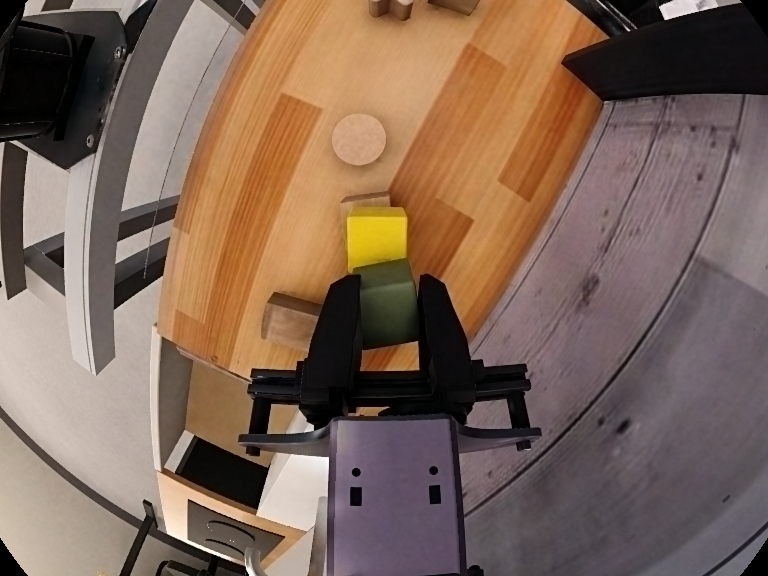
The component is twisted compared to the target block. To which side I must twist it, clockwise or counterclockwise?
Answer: Clockwise
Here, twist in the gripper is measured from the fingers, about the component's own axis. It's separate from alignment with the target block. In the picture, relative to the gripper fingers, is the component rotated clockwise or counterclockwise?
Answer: It's rotated counterclockwise.
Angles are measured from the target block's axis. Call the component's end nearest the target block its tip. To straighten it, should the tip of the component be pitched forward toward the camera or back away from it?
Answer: The tip should be pitched back away from the camera.
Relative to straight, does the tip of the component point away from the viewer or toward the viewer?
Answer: toward
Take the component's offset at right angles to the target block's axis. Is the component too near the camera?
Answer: No
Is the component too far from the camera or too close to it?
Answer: Too far from the camera, by 20 mm.
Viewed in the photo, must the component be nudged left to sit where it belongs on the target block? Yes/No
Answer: Yes
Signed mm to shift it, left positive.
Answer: 4 mm
